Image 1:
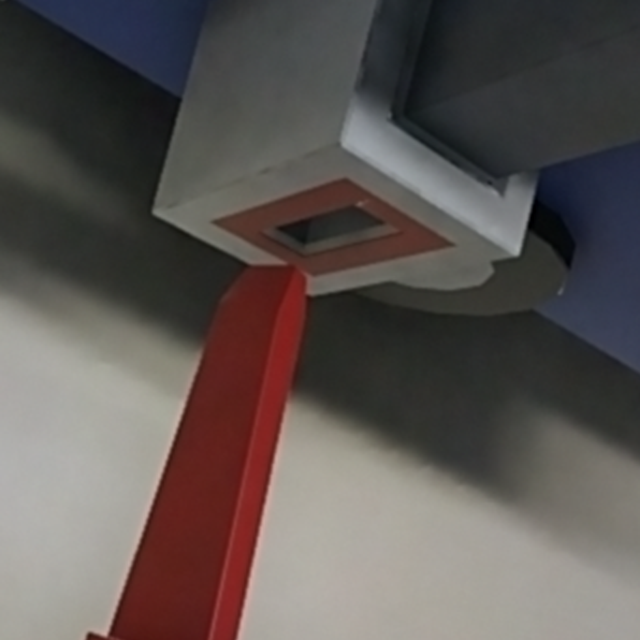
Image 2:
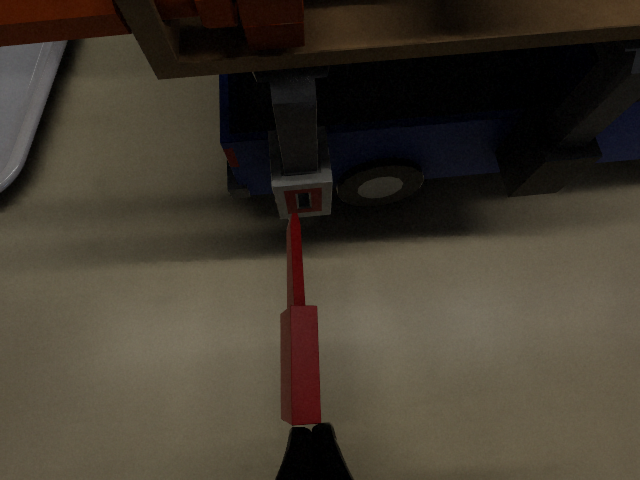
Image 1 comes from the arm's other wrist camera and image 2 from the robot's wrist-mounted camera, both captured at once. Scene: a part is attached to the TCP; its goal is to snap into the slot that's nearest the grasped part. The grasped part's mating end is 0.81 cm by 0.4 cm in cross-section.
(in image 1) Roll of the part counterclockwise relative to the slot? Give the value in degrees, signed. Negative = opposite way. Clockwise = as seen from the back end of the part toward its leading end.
-16
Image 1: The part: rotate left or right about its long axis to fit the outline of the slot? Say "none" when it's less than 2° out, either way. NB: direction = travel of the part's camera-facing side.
left
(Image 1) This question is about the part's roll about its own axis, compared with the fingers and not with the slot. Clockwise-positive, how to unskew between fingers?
-16°
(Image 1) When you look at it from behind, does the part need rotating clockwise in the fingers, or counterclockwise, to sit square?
counterclockwise
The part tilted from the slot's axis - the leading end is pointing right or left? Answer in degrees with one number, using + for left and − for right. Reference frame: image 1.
-3
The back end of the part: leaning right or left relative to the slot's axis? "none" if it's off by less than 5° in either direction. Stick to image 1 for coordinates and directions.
none
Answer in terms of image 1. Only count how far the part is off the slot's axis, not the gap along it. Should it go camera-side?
No.
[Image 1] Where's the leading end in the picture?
(277, 269)
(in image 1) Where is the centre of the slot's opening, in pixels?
(328, 231)
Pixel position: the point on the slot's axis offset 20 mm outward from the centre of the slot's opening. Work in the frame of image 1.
(273, 432)
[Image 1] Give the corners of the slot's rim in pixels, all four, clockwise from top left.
(266, 231), (356, 208), (395, 232), (304, 252)
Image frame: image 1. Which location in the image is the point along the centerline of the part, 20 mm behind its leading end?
(209, 472)
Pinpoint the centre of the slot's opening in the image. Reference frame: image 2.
(303, 201)
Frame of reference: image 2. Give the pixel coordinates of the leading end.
(293, 215)
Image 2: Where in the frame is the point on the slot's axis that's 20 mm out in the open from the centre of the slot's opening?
(308, 249)
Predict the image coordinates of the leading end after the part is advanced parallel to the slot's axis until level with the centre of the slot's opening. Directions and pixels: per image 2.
(292, 202)
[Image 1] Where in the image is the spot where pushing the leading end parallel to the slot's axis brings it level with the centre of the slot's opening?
(293, 210)
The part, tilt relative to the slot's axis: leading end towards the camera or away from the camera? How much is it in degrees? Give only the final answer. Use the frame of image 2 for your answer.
0°
